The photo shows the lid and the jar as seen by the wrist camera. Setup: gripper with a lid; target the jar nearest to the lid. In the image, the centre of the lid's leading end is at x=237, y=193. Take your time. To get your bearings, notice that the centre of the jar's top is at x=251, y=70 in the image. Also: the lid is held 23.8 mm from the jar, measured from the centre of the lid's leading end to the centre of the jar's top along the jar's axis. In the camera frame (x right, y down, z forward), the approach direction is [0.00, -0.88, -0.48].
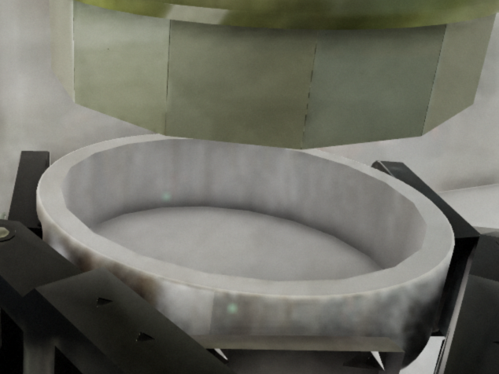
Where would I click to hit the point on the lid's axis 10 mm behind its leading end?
x=231, y=241

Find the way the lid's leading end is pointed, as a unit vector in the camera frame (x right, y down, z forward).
[0.05, -0.92, -0.39]

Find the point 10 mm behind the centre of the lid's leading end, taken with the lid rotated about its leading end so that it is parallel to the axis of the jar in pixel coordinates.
x=232, y=239

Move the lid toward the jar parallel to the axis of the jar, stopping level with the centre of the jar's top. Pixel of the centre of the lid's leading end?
x=251, y=70

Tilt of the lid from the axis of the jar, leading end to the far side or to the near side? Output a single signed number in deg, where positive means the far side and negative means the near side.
+6
